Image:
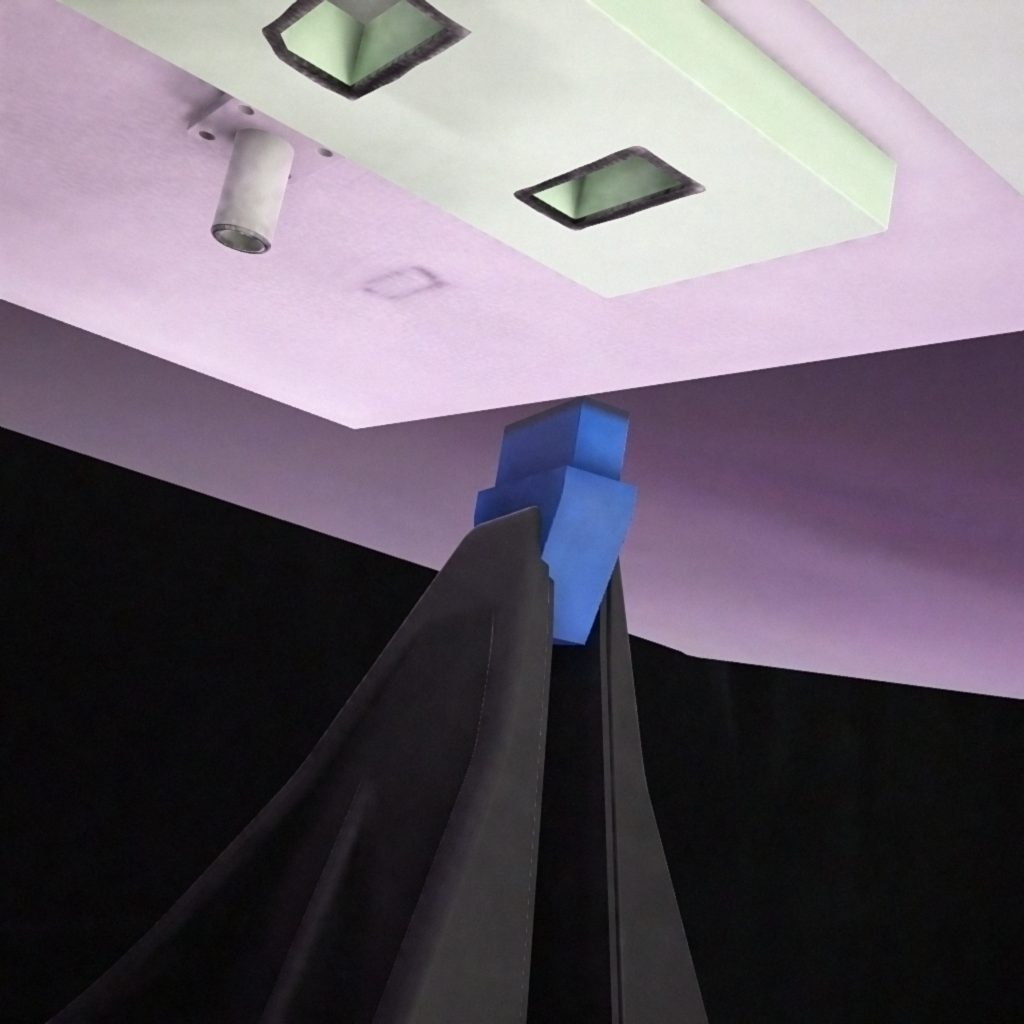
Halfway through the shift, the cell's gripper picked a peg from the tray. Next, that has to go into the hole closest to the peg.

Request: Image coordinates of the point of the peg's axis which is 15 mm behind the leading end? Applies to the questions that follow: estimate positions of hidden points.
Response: (545, 541)

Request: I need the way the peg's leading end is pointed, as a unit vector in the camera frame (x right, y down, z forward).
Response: [0.16, -0.96, 0.22]

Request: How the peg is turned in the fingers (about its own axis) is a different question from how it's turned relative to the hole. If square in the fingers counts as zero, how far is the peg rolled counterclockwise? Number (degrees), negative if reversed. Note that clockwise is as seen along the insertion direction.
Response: +14

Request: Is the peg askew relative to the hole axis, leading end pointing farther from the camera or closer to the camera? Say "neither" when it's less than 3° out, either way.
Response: neither

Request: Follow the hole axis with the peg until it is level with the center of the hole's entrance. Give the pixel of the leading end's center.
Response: (608, 192)

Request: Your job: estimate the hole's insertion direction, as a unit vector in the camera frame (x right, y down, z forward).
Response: [0.19, -0.96, 0.18]

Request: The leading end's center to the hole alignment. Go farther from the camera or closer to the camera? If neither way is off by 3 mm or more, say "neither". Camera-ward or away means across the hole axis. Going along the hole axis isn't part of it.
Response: neither

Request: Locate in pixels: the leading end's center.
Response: (564, 419)

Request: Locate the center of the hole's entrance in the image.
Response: (603, 192)

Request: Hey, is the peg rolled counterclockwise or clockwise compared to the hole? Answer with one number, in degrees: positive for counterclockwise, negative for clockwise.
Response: +11
